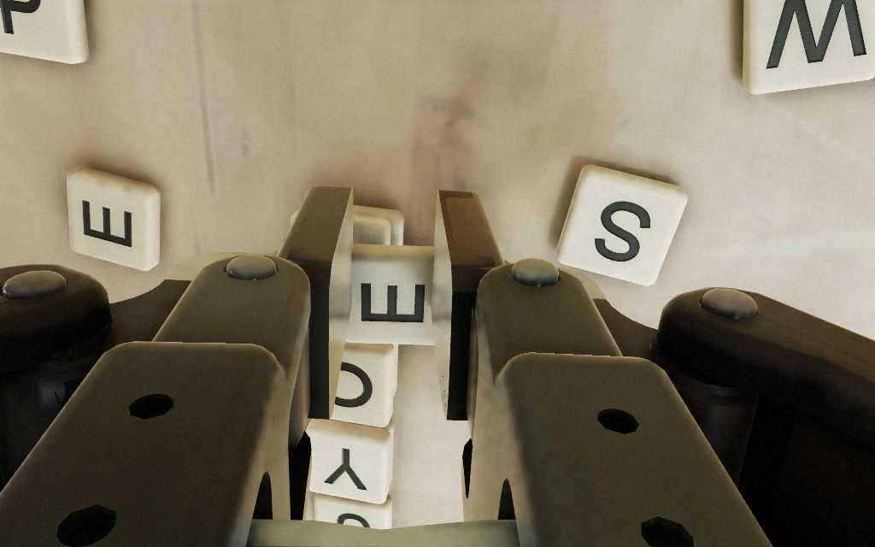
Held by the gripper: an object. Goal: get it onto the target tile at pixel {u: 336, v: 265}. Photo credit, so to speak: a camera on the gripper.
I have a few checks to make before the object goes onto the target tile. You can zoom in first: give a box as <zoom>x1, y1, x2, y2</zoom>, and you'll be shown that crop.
<zoom>210, 130, 590, 510</zoom>
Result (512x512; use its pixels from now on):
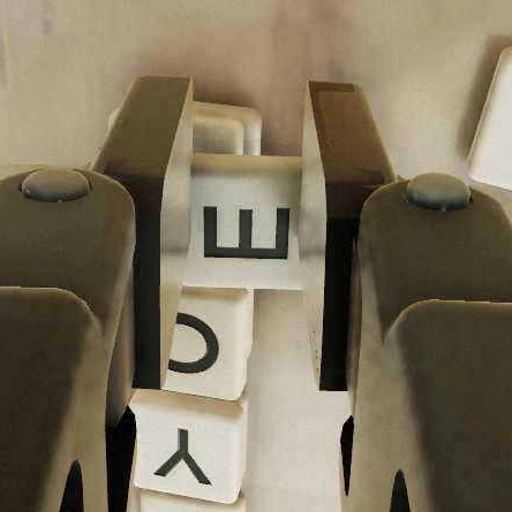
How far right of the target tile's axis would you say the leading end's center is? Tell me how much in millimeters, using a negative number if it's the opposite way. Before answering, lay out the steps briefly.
Leading end at (248, 215), target tile at (171, 182)
Gap along the axis ≈ 5.8 mm
Pushed straight on, it lands at (258, 197)
Its miss has a component of 87.5 px right
Scale that way ≈ 6.81 px/mm
Offset = 87.5 / 6.81 = 12.8 mm
So: 12.8
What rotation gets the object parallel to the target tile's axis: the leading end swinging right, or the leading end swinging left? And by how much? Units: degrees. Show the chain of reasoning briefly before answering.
Leading end at (248, 215)
10 mm back along its center line: (246, 257)
If it were straight, that would be at (229, 250)
The difference has a component of 15.9 px right
At about 7.75 px/mm, that's 15.9 / 7.75 = 2.1 mm
Its tail end leans asin(2.1 / 10) = 12° that way, so its leading end points left
So: 12° right
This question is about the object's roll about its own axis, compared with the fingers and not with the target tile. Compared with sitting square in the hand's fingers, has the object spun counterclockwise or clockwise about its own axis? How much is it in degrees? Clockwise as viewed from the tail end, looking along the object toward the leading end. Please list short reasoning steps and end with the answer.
Across its leading end, its midline runs from (178, 213) to (318, 218)
Square in the fingers, that would run from (178, 212) to (318, 219)
So it's rolled about 1° counterclockwise
So: 1° counterclockwise
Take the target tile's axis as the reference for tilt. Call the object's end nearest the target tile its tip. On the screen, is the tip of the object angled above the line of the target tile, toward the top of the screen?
Yes
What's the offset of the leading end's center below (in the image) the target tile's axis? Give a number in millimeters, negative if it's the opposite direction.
1.3
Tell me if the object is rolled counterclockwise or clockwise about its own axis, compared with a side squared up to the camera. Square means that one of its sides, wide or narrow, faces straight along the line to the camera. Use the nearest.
counterclockwise
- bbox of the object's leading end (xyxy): [176, 151, 322, 274]
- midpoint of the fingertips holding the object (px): (250, 160)
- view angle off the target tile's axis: 31°
